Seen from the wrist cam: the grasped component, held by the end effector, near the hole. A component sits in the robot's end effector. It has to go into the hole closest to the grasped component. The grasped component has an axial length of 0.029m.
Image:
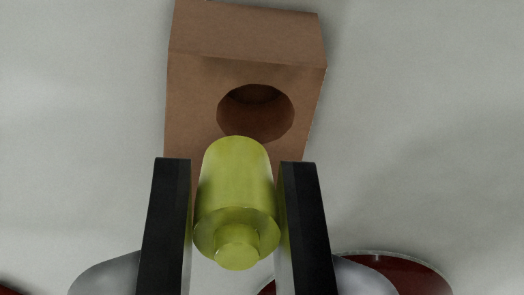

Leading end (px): (235, 160)
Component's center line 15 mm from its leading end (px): (236, 206)
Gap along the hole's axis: 0.0164 m
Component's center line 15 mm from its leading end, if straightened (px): (236, 209)
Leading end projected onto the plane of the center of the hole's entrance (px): (235, 114)
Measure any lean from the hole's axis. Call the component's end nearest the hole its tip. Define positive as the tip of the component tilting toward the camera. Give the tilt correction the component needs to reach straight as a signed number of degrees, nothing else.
3.5
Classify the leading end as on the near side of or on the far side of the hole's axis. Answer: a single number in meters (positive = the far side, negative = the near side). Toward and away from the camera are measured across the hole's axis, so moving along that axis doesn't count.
-0.0004
